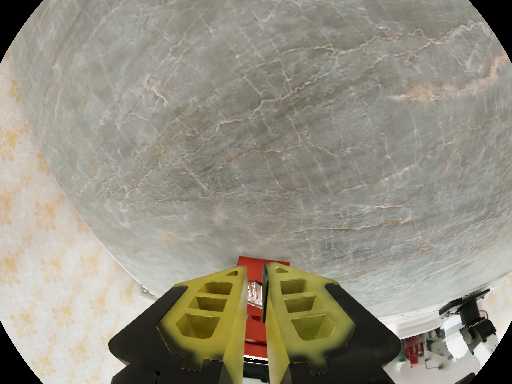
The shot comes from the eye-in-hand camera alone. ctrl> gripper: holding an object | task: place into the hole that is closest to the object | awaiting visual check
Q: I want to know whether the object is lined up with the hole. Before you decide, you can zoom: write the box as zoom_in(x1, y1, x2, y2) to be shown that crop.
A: zoom_in(210, 240, 310, 340)
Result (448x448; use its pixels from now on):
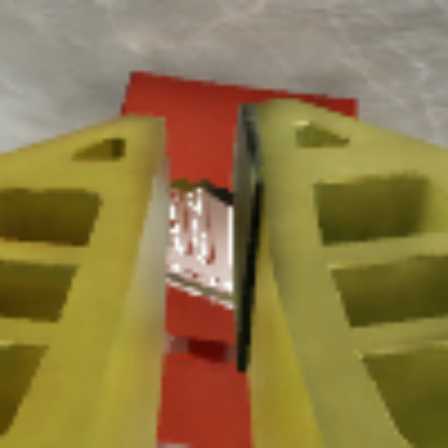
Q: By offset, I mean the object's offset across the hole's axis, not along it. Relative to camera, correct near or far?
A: Near
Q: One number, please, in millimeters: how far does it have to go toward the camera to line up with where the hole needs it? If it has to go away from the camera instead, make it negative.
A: +3 mm
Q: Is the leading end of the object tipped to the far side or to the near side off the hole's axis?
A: Far side
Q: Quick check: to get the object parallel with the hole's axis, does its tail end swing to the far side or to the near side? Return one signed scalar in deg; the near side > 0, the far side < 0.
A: -5
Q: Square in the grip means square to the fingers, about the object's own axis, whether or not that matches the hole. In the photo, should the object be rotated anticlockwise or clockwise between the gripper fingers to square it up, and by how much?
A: It should be rotated 23° anticlockwise between the fingers.
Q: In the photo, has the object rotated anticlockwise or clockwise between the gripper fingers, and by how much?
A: It has rotated 23° clockwise between the fingers.
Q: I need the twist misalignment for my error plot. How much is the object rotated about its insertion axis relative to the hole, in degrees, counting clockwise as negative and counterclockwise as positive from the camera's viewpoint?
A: -12°
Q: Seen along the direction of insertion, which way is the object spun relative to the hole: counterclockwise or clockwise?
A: It's spun clockwise.
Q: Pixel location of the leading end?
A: (208, 293)
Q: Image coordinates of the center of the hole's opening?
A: (211, 350)
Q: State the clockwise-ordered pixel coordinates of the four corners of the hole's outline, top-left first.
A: (138, 328), (289, 351), (286, 371), (133, 348)
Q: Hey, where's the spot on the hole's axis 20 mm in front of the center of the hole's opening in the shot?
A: (209, 321)
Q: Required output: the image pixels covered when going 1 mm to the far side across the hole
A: 5.0
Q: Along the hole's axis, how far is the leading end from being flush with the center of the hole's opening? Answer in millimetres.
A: Unclear when looking along the axis: roughly 14 to 32 mm. A side view would settle it.
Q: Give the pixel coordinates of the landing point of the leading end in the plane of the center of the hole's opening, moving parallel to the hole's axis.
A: (211, 334)
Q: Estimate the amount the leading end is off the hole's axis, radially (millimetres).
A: 3
